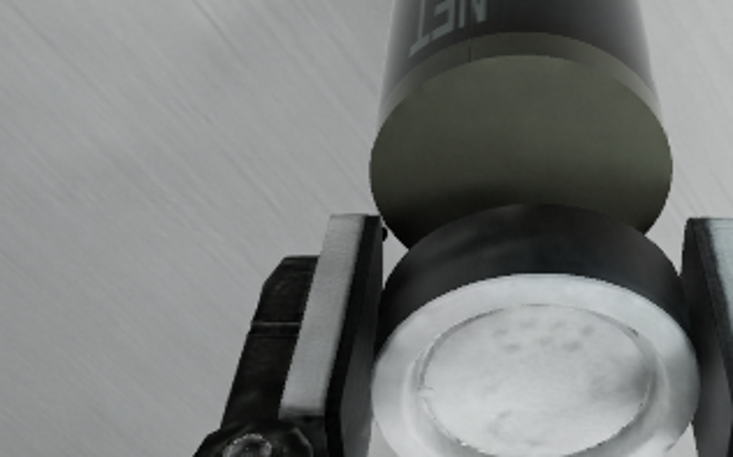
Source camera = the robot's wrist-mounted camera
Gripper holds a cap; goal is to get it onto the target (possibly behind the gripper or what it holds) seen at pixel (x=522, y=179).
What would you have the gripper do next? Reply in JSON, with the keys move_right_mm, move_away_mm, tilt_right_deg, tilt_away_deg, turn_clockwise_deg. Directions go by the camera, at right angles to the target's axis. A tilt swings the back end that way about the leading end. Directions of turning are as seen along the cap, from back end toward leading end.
{"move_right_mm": -1.2, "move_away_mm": -14.0, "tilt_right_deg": 0, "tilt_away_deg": 1, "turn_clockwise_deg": 0}
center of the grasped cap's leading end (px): [533, 320]
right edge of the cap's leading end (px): [686, 314]
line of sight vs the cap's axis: 47 degrees
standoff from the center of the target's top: 12.1 mm
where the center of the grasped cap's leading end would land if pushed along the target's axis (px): [532, 254]
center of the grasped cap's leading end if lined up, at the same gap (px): [523, 243]
